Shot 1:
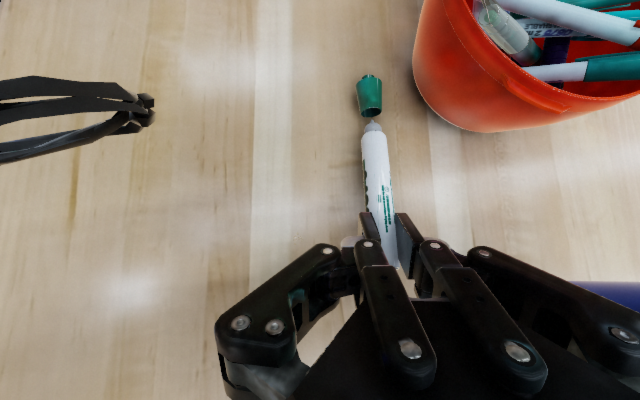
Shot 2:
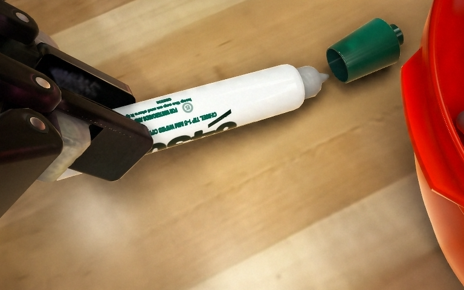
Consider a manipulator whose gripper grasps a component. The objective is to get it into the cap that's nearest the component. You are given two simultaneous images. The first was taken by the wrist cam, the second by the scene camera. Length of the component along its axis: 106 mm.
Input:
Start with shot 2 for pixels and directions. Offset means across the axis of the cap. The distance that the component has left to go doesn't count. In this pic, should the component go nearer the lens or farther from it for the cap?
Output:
Nearer
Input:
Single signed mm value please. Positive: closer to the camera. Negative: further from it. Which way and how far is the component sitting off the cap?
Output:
-1.4
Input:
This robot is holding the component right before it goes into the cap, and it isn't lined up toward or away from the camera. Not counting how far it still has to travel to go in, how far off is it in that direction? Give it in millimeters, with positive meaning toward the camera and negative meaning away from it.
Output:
-1.4 mm
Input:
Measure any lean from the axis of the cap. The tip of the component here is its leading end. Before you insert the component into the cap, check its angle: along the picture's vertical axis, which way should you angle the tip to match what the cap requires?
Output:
Up
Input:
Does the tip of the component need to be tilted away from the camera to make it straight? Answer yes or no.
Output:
no
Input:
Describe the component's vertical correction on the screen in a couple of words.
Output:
Move it up
